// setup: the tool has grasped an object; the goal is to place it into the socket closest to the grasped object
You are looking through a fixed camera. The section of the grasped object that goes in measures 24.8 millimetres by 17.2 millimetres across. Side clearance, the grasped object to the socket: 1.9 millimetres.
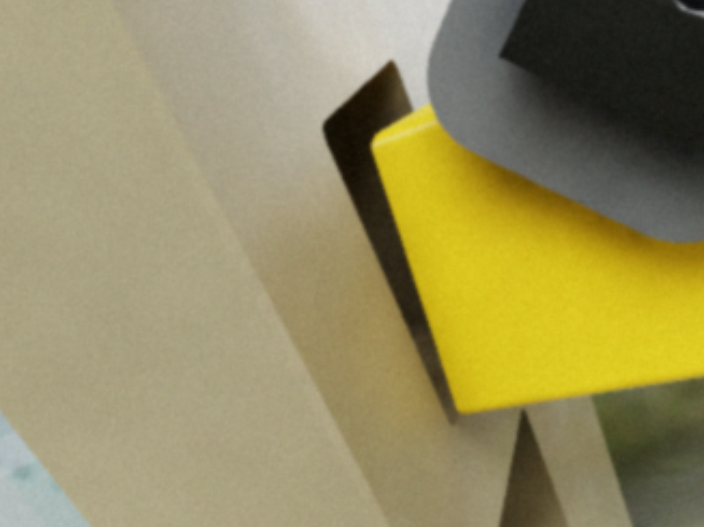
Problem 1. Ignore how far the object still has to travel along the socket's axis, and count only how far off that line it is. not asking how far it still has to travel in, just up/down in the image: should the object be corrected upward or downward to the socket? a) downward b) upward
b

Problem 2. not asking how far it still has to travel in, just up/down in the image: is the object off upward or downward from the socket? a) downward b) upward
a

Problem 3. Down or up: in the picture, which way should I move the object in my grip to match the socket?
up
